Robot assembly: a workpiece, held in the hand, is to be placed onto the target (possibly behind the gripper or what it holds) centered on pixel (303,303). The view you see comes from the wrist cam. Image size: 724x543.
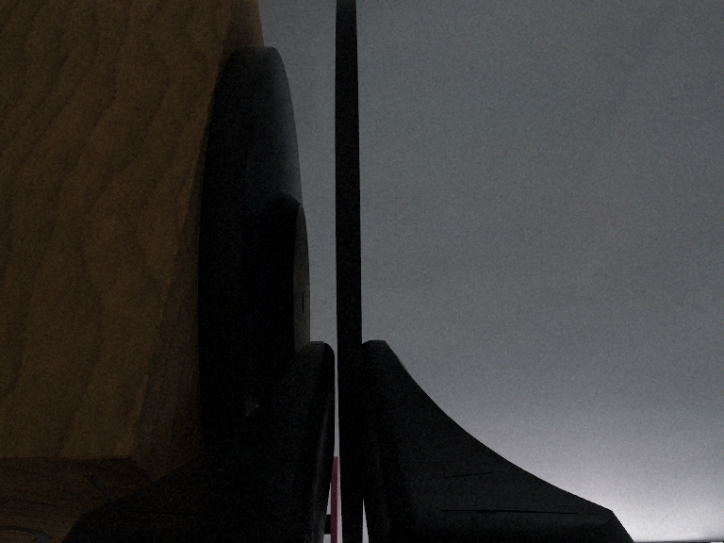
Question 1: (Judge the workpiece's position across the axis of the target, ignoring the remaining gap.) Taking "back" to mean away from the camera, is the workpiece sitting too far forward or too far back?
too far forward
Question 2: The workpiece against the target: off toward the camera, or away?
toward the camera
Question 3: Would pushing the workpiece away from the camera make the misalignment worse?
No
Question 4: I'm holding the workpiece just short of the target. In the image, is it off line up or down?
up
